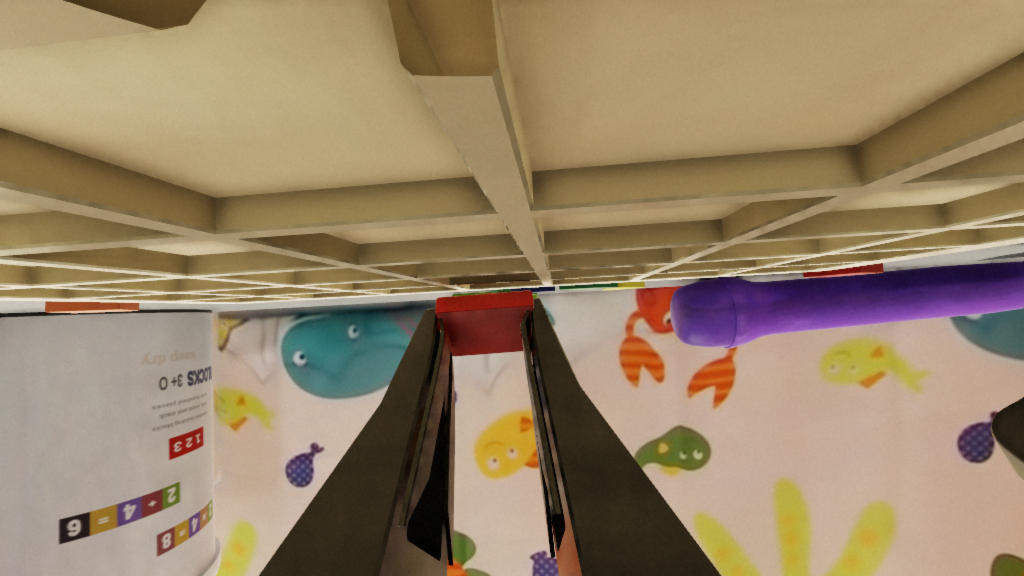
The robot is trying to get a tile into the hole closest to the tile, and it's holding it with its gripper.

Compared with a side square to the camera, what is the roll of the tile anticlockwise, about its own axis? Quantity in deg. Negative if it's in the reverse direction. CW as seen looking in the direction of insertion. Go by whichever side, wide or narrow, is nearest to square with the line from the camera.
5
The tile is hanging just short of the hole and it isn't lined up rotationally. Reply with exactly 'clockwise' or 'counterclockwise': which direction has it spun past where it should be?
clockwise
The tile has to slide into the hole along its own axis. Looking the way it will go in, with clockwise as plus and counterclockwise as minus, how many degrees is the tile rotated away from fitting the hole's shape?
+4°
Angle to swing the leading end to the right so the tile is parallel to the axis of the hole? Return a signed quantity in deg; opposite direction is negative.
-1
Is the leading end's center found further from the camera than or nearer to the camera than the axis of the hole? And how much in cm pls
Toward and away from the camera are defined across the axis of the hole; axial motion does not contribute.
Can't tell exactly from this view: somewhere between 0.3 cm nearer and 1.3 cm further. I'd look again from closer, or from another side.
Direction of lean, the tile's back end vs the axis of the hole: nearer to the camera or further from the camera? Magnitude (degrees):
32° nearer
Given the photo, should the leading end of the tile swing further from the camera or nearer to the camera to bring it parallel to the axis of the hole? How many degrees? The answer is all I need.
32° nearer
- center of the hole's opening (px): x=486, y=279
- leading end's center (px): x=488, y=318
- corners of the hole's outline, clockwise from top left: x=421, y=278, x=534, y=272, x=539, y=279, x=449, y=285
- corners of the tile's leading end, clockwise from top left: x=435, y=296, x=532, y=289, x=534, y=336, x=452, y=342
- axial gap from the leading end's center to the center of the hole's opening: 1.0 cm
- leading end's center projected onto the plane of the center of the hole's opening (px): x=487, y=282
